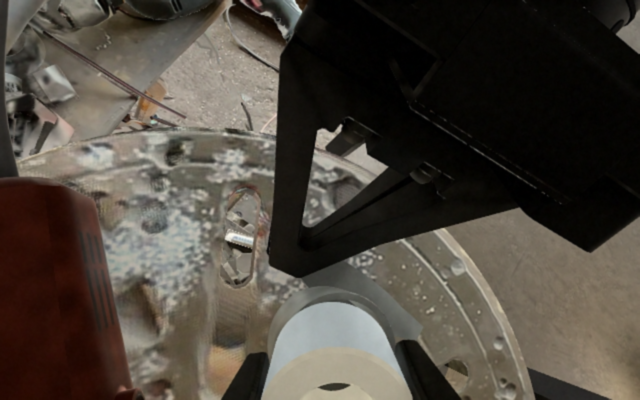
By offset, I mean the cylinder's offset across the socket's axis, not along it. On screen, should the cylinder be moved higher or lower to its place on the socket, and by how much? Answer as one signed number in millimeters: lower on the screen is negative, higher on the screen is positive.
-1.6 mm

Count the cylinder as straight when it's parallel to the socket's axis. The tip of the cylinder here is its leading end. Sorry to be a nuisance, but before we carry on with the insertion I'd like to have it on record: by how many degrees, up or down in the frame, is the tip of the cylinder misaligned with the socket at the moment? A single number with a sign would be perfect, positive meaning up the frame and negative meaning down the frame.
+11°

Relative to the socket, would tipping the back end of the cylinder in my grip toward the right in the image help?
Yes

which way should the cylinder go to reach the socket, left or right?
right

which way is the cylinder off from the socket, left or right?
left

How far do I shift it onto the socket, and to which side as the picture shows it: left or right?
4.4 mm to the right
